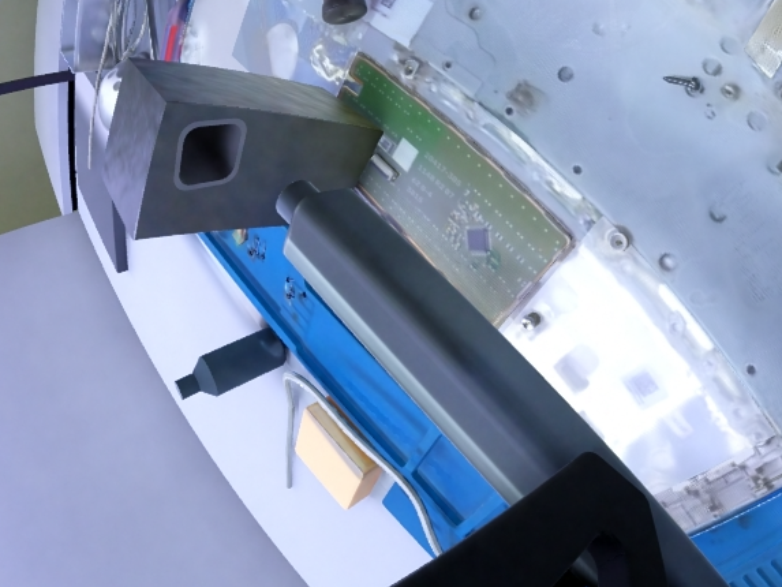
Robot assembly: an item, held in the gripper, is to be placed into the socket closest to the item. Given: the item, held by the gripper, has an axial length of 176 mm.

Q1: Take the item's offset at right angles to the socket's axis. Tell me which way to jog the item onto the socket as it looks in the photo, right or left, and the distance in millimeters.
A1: Left, 8.0 millimeters

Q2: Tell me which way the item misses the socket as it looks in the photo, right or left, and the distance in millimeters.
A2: Right, 8.0 millimeters

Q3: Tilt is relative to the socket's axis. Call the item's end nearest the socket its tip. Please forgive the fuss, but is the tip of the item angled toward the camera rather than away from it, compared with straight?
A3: Yes

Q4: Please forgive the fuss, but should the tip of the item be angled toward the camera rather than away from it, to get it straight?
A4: No

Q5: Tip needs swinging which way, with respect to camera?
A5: Away from the camera.

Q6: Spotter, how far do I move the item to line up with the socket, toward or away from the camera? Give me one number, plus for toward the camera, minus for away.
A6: -5.7 mm

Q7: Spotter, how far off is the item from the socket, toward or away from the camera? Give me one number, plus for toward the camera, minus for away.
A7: +5.7 mm

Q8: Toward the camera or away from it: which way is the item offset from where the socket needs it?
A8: Toward
